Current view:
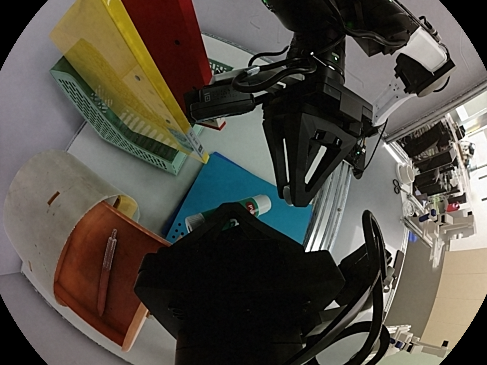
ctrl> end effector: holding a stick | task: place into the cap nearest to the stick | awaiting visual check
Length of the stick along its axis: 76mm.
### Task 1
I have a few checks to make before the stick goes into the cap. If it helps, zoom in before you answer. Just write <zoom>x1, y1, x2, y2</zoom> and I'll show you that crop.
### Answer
<zoom>230, 140, 330, 240</zoom>
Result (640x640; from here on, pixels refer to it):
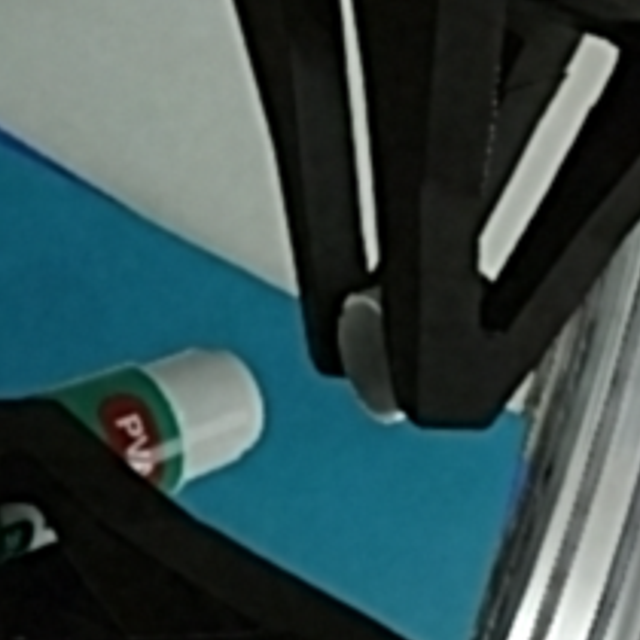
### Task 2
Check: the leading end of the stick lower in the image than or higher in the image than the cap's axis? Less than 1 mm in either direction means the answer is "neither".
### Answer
neither
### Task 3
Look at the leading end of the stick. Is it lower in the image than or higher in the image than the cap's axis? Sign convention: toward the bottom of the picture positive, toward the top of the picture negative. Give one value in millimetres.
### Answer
0.3
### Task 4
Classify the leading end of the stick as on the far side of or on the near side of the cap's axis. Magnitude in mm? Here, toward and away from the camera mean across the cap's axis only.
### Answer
7.8 mm to the far side
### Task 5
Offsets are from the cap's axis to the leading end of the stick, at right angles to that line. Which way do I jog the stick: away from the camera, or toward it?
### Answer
toward
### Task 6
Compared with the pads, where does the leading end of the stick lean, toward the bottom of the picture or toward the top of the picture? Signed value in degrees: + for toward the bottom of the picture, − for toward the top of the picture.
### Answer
0
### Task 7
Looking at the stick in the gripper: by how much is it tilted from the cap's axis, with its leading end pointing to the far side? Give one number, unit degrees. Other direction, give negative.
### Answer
16
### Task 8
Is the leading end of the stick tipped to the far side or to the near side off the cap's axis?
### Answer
far side
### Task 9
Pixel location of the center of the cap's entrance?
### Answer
(370, 358)
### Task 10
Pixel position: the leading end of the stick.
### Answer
(230, 398)
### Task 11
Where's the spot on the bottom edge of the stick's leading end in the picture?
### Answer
(246, 448)
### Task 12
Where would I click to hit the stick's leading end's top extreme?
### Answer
(213, 348)
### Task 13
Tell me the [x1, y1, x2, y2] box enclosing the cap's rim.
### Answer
[341, 299, 401, 416]
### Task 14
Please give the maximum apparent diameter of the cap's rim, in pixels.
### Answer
119
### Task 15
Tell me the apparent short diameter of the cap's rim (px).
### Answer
53
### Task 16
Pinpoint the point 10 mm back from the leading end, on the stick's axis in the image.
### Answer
(176, 418)
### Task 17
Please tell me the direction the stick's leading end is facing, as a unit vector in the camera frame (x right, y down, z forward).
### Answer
[0.83, -0.23, 0.51]
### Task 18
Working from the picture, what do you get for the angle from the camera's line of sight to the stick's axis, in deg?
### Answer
54
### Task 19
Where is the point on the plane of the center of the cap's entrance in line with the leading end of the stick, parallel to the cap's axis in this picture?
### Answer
(348, 366)
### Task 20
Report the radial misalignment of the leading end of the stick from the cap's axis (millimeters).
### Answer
7.8
